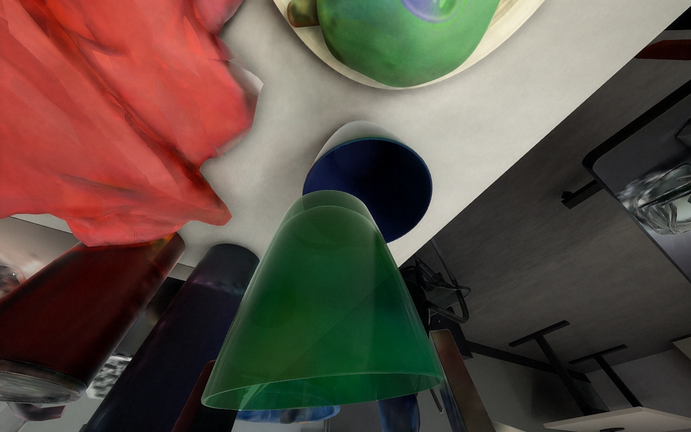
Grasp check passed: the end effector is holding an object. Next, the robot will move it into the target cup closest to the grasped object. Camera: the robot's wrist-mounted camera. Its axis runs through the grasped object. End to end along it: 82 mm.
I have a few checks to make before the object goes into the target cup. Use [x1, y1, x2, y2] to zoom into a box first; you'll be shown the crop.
[110, 42, 500, 432]
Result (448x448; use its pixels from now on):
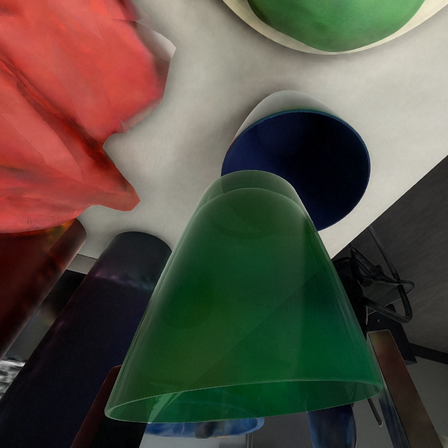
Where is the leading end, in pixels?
(250, 206)
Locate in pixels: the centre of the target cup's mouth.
(295, 183)
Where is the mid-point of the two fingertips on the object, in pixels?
(253, 338)
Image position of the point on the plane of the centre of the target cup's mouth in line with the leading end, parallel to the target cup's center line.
(251, 197)
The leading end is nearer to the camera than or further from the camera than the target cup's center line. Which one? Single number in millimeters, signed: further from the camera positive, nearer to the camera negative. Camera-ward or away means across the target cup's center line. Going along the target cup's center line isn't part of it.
+8
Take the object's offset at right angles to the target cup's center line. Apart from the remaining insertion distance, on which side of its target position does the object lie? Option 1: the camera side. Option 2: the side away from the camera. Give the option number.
2
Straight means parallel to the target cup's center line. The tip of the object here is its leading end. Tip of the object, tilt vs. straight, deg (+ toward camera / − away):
7°
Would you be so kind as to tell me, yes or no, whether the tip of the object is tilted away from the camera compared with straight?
No
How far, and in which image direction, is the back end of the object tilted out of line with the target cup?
3° to the right
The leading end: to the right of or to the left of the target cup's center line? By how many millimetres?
24 mm left
